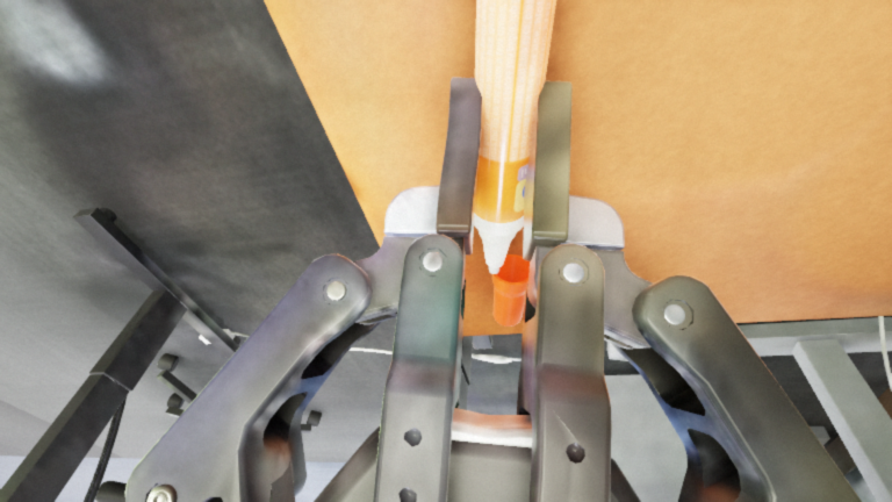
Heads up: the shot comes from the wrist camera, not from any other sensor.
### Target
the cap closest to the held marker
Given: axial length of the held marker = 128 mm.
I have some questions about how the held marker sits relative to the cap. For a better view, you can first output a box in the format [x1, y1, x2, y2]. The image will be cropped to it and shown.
[410, 190, 540, 320]
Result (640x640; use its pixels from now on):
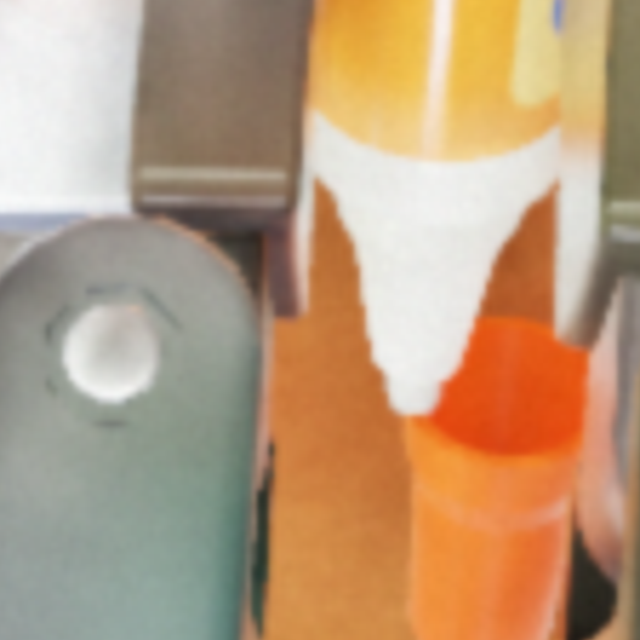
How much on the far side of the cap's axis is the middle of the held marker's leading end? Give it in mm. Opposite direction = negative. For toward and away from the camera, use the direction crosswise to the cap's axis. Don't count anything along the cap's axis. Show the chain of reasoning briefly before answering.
Leading end at (412, 402), cap at (505, 388)
Gap along the axis ≈ 4.1 mm
Pushed straight in, it lands at (410, 442)
Its miss has a component of 62.3 px nearer to the camera
Scale that way ≈ 10.42 px/mm
Offset = 62.3 / 10.42 = 6.0 mm
Answer: -6.0
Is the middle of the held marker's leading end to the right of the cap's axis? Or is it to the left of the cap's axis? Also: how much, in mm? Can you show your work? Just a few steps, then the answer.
Leading end at (412, 402), cap at (505, 388)
Gap along the axis ≈ 4.1 mm
Pushed straight in, it lands at (410, 442)
Its miss has a component of 90.0 px to the left
Scale that way ≈ 14.12 px/mm
Offset = 90.0 / 14.12 = 6.4 mm
Answer: left, 6.4 mm
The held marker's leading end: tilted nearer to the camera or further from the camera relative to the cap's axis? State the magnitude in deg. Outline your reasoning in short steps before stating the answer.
If it were straight, the held marker would be seen about 43° from end-on
It's seen about 42° from end-on
Its tail end leans 43 - 42 = 1° nearer to the camera, so its leading end points further from the camera
Answer: further, 1°
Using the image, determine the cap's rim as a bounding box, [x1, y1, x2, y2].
[417, 325, 594, 456]
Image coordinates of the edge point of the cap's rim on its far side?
(509, 325)
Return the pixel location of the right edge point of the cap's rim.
(595, 397)
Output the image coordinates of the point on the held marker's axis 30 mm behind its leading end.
(440, 58)
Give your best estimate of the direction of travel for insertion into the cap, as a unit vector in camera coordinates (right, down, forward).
[0.04, 0.71, 0.70]
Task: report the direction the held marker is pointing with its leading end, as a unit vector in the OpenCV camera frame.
[0.03, 0.70, 0.71]
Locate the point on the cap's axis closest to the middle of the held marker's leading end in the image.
(509, 349)
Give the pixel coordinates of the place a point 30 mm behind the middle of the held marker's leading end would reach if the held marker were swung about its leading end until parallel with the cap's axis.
(435, 54)
